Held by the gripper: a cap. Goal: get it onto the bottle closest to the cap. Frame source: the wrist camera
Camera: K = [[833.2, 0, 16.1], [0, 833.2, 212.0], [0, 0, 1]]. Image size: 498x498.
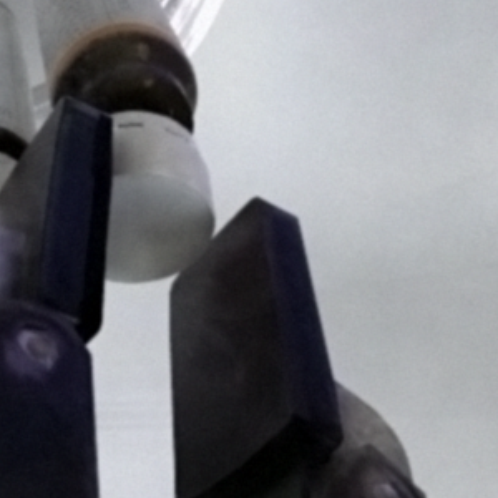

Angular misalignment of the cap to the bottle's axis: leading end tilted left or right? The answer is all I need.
right

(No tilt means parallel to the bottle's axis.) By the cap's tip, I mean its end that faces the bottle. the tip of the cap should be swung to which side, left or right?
left

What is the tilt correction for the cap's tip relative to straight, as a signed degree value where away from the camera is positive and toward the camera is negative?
+5°

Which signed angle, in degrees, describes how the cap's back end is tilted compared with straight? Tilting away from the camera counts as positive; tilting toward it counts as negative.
+5°

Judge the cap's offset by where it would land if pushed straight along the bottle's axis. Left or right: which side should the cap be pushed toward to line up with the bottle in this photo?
right

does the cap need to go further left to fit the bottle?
no

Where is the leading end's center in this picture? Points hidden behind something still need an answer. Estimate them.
[130, 167]

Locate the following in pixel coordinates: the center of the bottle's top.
[135, 133]

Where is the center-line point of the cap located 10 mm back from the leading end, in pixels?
[134, 214]

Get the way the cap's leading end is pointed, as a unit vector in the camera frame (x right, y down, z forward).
[0.04, -0.68, 0.73]

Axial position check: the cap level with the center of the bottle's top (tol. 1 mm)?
no

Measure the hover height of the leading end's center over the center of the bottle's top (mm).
9 mm

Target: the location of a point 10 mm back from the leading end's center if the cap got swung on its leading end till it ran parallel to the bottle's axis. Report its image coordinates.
[142, 208]

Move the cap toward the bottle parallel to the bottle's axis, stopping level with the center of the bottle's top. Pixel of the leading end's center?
[121, 137]

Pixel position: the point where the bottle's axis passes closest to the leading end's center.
[145, 163]
